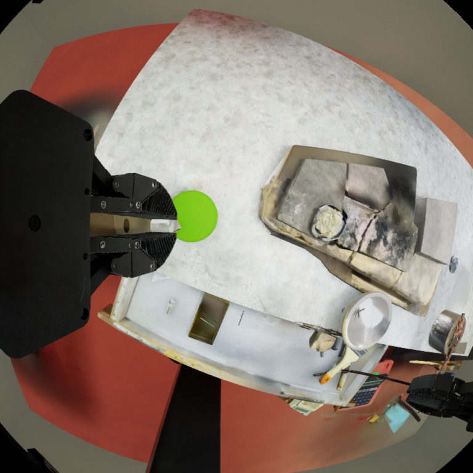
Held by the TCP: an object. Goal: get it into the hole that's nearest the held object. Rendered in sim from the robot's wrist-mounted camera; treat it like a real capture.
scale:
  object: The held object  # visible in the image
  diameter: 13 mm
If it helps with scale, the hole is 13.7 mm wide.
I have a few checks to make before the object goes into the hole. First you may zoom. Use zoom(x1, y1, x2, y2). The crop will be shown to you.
zoom(100, 170, 200, 270)
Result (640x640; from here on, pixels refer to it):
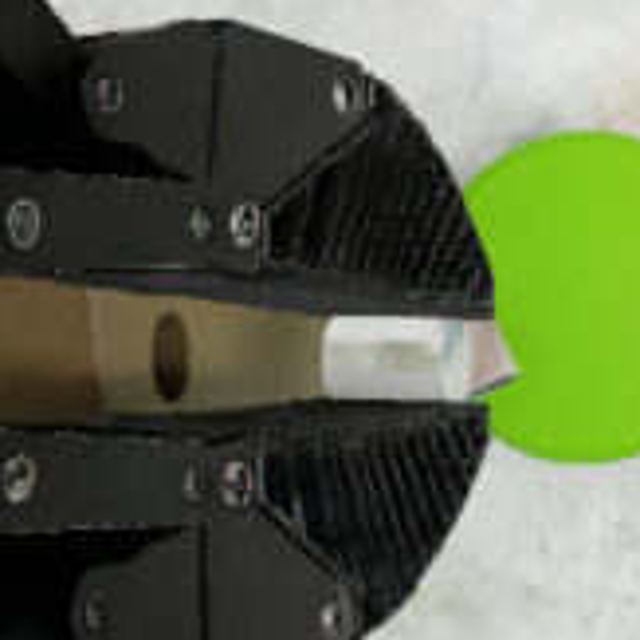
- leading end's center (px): (338, 358)
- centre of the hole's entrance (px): (171, 357)
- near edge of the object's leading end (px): (318, 358)
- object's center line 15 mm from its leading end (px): (432, 359)
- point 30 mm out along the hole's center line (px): (356, 353)
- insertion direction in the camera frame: [-1.00, 0.01, -0.05]
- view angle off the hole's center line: 64°
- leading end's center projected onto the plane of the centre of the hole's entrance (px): (178, 361)
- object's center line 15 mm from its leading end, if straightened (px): (436, 356)

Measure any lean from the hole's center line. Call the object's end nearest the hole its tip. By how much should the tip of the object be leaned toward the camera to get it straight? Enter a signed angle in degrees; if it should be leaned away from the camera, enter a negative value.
7°

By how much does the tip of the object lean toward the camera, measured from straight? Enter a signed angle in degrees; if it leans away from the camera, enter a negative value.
-7°

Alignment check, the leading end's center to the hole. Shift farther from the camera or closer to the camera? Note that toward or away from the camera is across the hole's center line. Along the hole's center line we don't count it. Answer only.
closer
